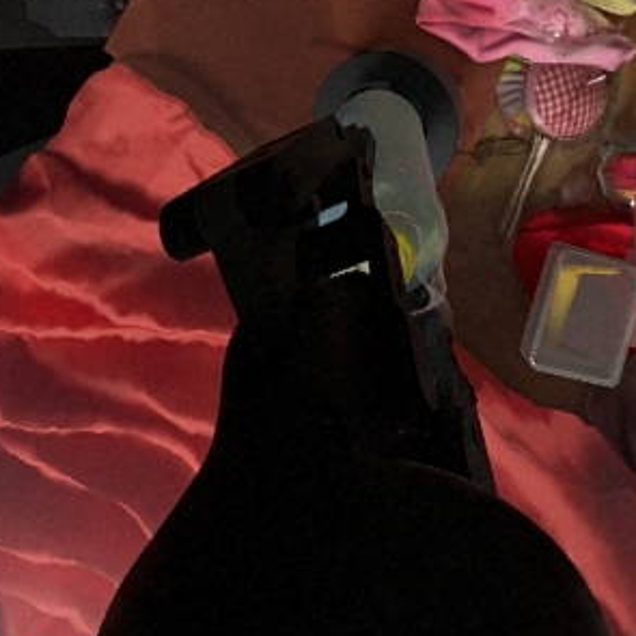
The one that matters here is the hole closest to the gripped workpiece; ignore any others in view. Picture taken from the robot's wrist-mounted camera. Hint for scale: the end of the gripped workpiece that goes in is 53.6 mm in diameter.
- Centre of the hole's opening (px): (381, 126)
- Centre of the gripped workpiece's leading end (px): (377, 130)
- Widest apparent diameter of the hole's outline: 93 px
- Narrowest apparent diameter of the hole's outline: 85 px
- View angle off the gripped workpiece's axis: 22°
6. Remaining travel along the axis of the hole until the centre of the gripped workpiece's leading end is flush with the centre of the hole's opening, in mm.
Hard to tell from this far: probably 0 to 20 mm. A closer look would settle it.
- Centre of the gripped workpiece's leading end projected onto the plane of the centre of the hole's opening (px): (381, 126)
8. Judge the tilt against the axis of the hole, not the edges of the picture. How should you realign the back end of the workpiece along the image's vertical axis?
Tilt it up
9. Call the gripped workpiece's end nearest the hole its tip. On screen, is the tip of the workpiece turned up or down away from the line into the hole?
up
